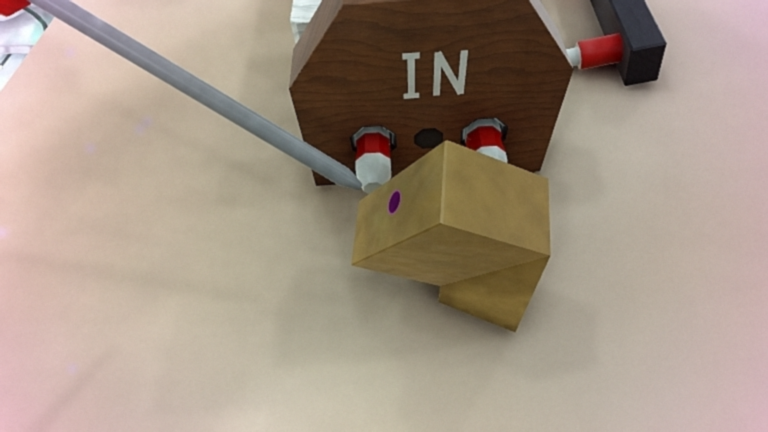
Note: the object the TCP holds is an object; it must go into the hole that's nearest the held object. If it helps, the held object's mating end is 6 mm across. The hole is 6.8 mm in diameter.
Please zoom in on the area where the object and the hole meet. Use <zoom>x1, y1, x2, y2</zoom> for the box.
<zoom>270, 100, 470, 300</zoom>
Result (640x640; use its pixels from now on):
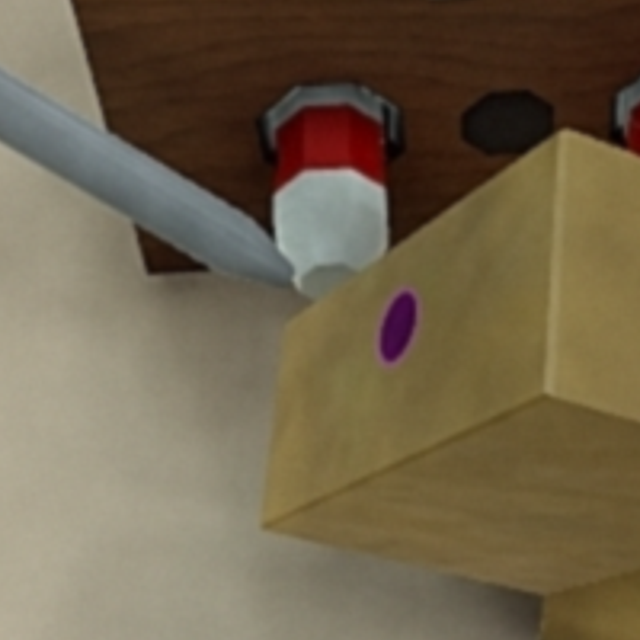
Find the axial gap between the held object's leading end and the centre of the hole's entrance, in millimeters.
8.9 mm
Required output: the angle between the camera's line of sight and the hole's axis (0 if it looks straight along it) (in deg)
65 degrees
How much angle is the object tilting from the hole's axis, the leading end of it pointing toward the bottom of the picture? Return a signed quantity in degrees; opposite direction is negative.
+14
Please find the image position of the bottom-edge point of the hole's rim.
(387, 361)
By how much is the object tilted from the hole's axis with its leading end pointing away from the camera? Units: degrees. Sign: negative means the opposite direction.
-14
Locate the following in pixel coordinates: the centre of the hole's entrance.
(397, 326)
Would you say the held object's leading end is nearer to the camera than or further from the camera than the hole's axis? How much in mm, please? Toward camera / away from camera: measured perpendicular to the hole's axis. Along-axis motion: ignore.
Further, 7.2 mm
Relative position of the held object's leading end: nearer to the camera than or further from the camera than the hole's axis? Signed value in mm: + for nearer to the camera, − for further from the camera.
-7.2
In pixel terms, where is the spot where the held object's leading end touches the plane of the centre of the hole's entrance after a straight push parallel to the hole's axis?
(372, 304)
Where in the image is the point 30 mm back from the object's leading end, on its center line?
(12, 112)
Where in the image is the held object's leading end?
(291, 279)
